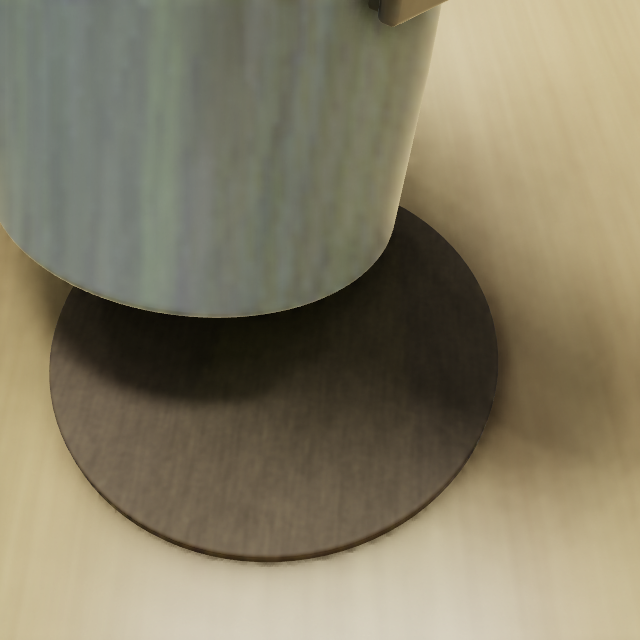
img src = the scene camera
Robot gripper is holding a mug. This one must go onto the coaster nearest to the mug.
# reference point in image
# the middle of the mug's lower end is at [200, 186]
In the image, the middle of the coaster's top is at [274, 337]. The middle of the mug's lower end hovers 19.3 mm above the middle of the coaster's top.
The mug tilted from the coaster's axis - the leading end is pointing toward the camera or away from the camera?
toward
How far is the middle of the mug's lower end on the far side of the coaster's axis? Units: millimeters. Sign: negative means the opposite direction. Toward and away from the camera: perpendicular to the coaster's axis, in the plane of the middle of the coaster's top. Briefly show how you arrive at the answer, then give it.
Leading end at [200, 186], coaster at [274, 337]
Gap along the axis ≈ 19.3 mm
Pushed straight on, it lands at [209, 240]
Its miss has a component of 104.3 px away from the camera
Scale that way ≈ 3.37 px/mm
Offset = 104.3 / 3.37 = 30.9 mm
=> 30.9
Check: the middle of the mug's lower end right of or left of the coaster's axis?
left
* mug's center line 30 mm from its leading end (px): [210, 64]
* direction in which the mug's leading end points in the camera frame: [-0.16, 0.72, 0.67]
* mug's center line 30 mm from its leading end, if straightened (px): [182, 81]
